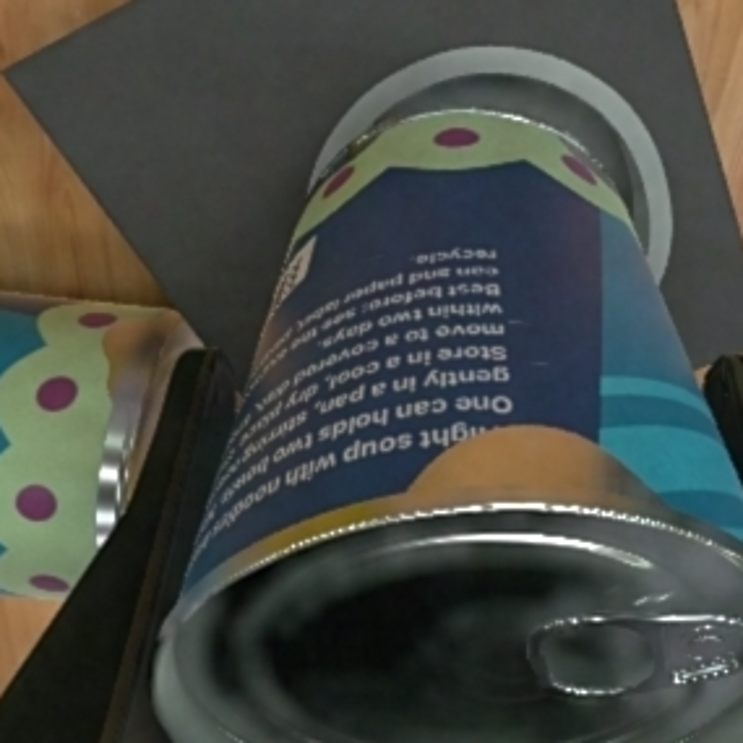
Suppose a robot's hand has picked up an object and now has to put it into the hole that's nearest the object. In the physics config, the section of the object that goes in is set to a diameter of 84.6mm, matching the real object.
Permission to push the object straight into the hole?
Not yet. Tilt the object's rear end 10 degrees toward the camera, pivoting on its leading end. Move the object 7.2 mm right and 0.9 mm toward the camera. Then push it straight in.
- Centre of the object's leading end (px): (465, 263)
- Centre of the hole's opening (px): (490, 243)
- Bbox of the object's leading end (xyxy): [299, 102, 625, 384]
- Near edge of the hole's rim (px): (469, 74)
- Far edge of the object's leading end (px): (484, 383)
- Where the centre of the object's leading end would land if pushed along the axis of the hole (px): (464, 250)
